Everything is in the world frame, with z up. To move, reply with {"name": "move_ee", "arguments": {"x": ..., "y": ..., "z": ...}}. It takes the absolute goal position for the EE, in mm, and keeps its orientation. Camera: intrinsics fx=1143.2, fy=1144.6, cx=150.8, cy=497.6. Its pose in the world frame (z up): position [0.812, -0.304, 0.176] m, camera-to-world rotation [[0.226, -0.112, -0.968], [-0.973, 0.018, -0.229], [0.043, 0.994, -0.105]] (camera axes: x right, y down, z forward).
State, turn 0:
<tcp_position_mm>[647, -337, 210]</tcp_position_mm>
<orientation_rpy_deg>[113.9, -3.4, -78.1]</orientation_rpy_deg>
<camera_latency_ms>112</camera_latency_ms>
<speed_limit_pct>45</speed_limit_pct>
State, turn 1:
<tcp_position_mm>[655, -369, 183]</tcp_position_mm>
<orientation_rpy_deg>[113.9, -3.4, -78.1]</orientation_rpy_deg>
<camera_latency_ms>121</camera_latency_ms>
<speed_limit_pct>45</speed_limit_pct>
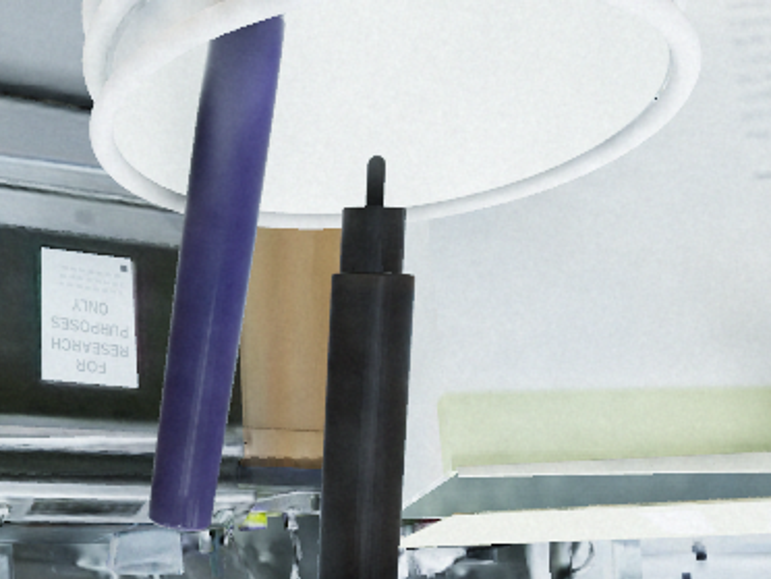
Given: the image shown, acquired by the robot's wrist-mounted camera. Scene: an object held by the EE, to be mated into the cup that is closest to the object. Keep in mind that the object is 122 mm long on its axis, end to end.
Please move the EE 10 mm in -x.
{"name": "move_ee", "arguments": {"x": 645, "y": -369, "z": 183}}

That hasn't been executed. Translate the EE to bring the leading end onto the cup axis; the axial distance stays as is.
{"name": "move_ee", "arguments": {"x": 652, "y": -371, "z": 183}}
